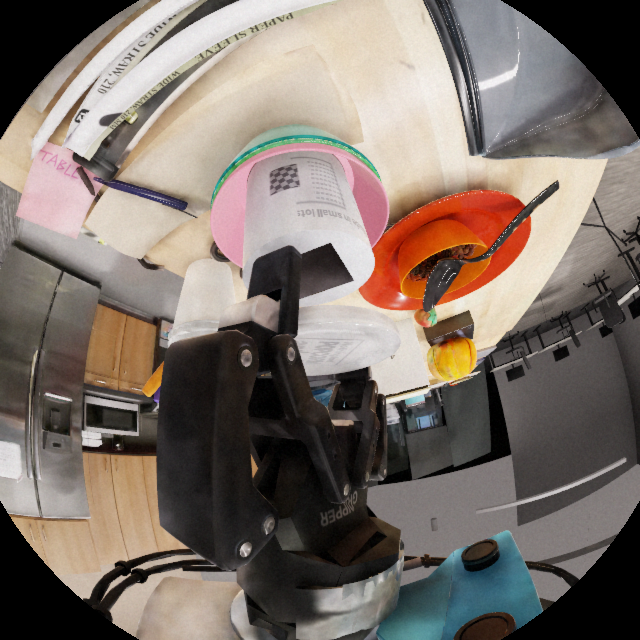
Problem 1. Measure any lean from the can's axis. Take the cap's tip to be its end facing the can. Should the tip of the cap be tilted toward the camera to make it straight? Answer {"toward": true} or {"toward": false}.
{"toward": true}
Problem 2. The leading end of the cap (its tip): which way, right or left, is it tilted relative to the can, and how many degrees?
Right, 5°
